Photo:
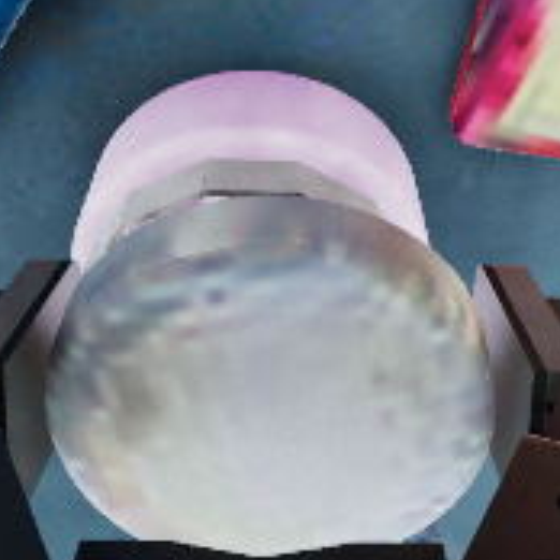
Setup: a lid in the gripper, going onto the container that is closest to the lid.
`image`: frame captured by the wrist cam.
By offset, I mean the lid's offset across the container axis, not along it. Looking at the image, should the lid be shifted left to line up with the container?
Yes
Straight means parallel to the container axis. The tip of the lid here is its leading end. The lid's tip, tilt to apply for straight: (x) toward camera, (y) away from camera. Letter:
x
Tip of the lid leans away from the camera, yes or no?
Yes
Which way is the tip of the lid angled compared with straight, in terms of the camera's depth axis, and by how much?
Away from the camera, 3°
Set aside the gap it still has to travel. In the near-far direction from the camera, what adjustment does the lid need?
Move it farther from the camera.
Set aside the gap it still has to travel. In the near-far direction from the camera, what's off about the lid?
It's too near the camera.
